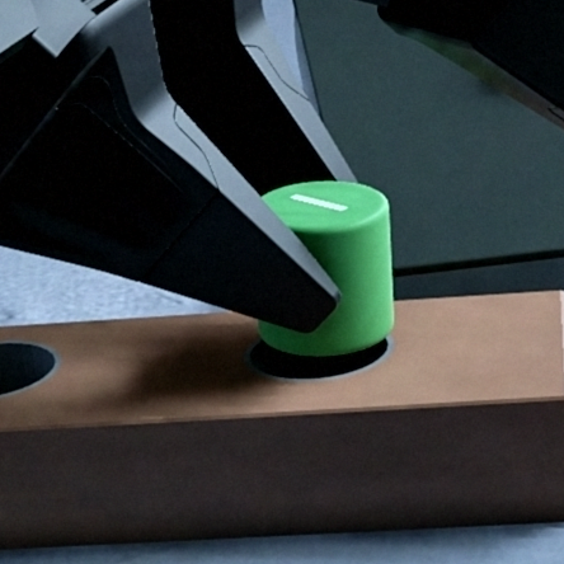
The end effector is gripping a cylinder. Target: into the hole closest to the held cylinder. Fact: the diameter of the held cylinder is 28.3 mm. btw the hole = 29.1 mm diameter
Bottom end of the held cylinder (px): [326, 330]
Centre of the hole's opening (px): [318, 350]
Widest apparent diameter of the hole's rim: 139 px
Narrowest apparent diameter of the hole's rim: 54 px
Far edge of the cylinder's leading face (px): [323, 303]
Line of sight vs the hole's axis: 67 degrees
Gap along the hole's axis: 3.3 mm
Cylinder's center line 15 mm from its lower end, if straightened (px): [319, 263]
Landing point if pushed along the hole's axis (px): [327, 344]

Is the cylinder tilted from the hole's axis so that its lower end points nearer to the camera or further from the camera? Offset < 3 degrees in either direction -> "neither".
neither

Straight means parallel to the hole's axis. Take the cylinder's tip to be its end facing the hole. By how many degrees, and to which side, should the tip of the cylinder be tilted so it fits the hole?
2° to the right

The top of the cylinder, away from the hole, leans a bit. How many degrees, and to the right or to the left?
2° to the right

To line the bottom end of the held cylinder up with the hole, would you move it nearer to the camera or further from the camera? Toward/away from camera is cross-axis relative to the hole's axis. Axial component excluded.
Nearer
